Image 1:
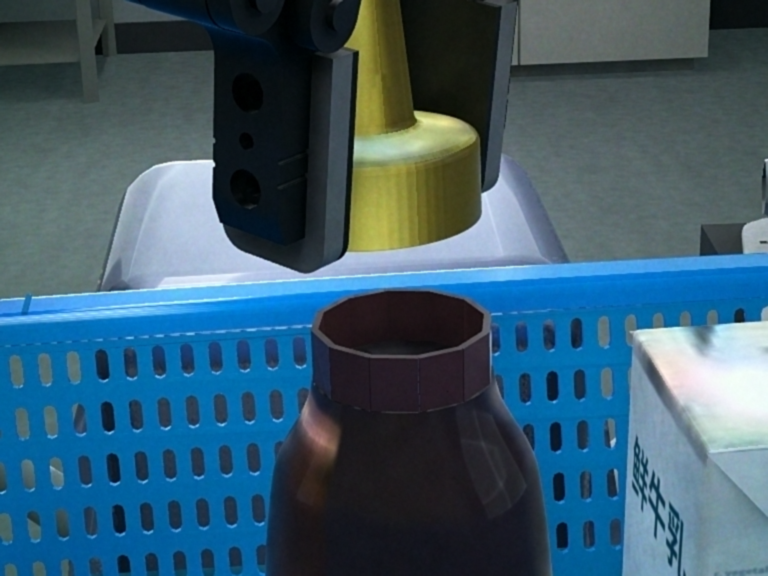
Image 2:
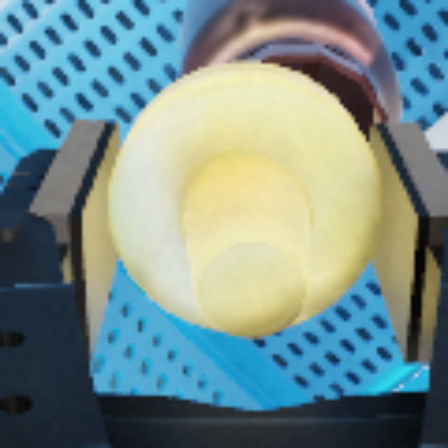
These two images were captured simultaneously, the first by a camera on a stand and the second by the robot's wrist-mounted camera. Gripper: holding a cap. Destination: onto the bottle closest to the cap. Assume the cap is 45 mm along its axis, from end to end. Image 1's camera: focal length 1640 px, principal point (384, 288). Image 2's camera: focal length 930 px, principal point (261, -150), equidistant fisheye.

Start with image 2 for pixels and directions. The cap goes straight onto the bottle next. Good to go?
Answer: Not yet. Swing the cap's back end 2° farther from the camera, pivoting on its leading end. Move the cap 0.010 m right. Then guide it straight on.
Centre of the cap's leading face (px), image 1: (369, 217)
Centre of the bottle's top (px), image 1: (401, 321)
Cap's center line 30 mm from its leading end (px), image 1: (360, 50)
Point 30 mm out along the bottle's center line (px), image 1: (397, 168)
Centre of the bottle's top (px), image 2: (297, 142)
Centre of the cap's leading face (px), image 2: (244, 184)
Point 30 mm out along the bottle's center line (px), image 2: (307, 194)
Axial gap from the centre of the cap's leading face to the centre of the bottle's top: 0.024 m
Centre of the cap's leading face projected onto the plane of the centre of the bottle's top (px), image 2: (245, 144)
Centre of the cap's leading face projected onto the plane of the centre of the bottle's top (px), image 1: (373, 339)
